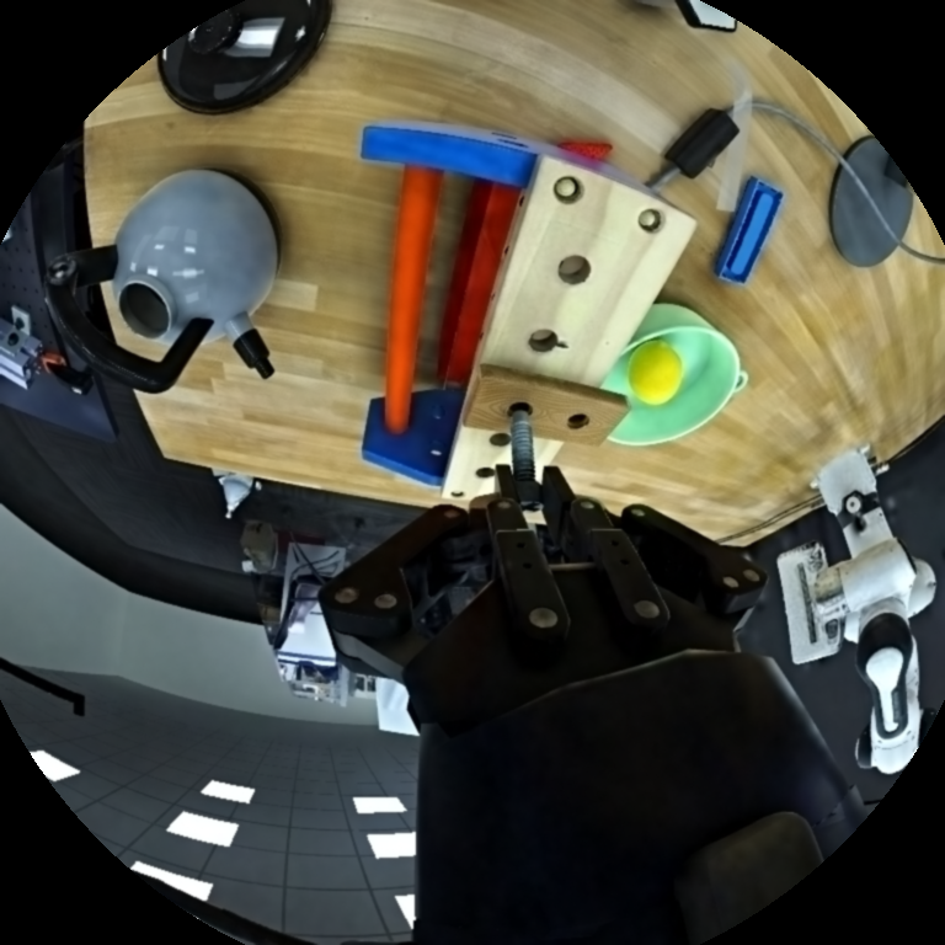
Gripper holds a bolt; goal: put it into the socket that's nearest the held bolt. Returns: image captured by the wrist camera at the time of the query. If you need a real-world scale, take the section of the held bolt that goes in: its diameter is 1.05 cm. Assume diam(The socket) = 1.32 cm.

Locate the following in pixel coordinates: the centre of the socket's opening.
x=519, y=411

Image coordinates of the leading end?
x=520, y=414

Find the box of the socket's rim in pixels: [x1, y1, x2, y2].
[507, 402, 531, 419]

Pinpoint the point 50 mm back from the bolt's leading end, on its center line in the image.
x=525, y=503

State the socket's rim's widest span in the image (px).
25 px

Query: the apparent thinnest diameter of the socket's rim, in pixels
16 px

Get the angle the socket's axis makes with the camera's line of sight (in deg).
49.4 deg

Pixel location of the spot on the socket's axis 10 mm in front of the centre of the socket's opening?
x=522, y=425

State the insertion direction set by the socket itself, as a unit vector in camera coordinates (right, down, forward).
[-0.04, -0.85, 0.52]

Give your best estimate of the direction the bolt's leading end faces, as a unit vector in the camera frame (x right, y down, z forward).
[0.01, -0.91, 0.42]

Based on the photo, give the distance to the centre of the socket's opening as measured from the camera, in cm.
19.4 cm

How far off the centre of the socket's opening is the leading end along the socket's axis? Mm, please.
2.2 mm

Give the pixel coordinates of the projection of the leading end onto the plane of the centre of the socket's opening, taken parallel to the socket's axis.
x=519, y=411

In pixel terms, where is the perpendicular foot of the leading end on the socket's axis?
x=520, y=414

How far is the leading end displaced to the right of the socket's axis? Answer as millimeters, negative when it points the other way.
-0.1

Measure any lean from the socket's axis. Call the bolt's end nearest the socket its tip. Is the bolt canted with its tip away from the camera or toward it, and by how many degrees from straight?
Tip toward the camera, 6.4°
